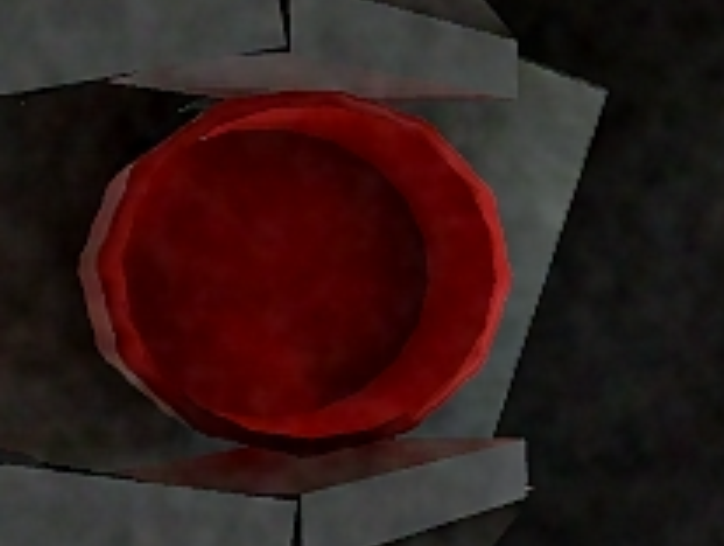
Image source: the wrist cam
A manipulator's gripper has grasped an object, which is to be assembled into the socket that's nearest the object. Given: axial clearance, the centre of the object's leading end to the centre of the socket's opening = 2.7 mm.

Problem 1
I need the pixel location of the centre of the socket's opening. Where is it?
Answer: (286, 250)

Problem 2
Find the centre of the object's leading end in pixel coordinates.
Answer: (272, 274)

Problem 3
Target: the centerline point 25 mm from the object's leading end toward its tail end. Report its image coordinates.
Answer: (317, 273)

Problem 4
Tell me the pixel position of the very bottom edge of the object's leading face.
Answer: (272, 436)

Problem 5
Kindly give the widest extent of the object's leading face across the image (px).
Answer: 366 px

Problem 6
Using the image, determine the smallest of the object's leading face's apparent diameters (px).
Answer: 318 px

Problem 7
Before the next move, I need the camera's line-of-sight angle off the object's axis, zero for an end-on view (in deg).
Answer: 8.8°

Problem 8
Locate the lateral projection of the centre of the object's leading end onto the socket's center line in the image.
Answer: (290, 250)

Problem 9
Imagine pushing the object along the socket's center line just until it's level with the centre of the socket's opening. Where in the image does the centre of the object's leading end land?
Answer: (268, 274)

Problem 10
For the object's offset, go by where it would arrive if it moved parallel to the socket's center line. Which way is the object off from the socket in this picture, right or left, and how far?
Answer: Left, 2 mm

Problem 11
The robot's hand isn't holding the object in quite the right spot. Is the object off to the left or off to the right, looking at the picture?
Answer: It's off to the left.

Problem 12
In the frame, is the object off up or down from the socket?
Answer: down

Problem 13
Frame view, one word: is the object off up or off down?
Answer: down
